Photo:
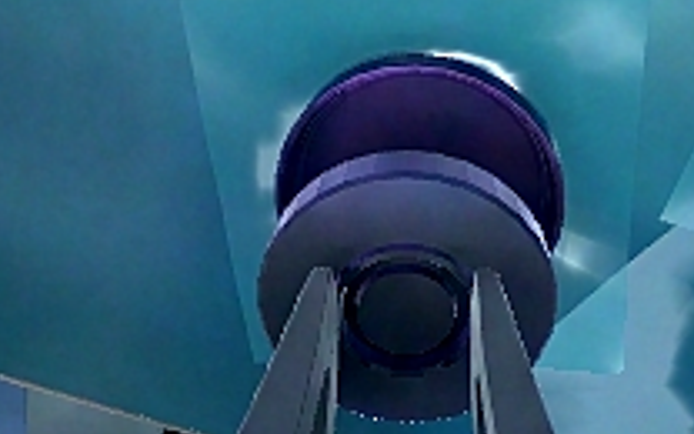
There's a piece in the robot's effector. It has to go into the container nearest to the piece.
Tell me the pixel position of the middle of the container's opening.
(416, 208)

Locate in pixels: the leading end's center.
(407, 276)

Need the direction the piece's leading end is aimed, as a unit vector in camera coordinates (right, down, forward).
[0.04, -0.45, 0.89]

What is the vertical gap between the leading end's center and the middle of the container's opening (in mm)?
15.1

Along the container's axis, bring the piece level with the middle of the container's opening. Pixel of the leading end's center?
(414, 239)

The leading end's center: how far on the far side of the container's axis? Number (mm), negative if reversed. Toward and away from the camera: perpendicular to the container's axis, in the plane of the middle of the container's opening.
7.6

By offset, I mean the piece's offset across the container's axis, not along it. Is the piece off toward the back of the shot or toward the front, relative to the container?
Toward the back

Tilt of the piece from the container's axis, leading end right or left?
Left

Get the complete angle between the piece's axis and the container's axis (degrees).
5
